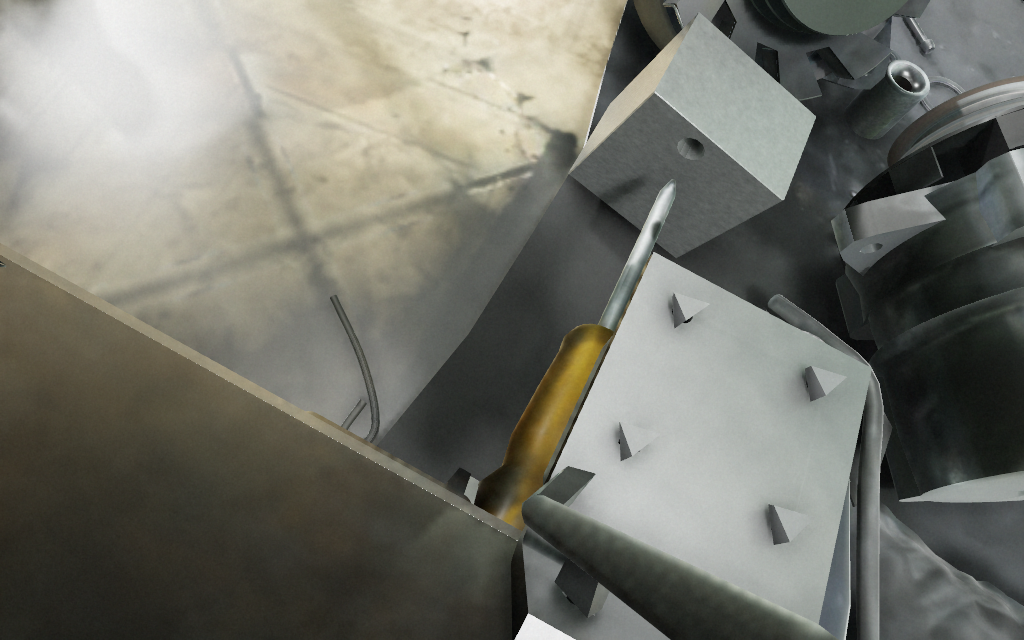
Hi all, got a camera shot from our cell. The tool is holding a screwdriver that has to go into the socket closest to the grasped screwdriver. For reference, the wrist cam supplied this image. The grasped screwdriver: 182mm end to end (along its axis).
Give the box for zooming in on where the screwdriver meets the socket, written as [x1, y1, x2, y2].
[610, 120, 740, 250]
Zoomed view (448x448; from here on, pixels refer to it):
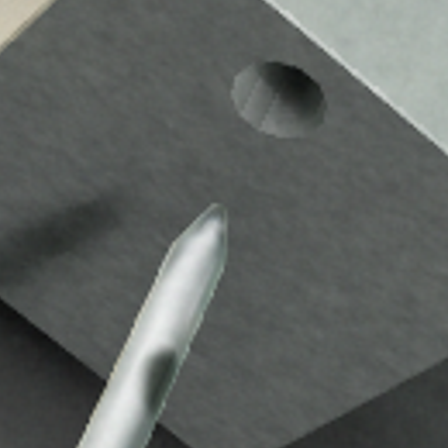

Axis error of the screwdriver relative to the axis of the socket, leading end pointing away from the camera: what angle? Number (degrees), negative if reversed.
9

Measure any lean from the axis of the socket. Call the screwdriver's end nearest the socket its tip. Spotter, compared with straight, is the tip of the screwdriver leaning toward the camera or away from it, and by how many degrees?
Away from the camera, 9°
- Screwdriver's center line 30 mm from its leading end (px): (142, 378)

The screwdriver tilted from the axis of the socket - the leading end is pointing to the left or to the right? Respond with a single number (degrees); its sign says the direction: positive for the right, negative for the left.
-1
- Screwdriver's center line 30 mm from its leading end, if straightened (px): (122, 402)
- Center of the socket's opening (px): (278, 100)
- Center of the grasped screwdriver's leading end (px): (218, 210)
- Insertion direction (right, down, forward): [0.45, -0.78, 0.43]
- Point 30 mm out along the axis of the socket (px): (187, 282)
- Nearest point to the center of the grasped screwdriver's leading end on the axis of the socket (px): (229, 200)

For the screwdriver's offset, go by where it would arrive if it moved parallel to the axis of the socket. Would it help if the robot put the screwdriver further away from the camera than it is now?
No
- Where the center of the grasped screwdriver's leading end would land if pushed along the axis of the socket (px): (268, 111)
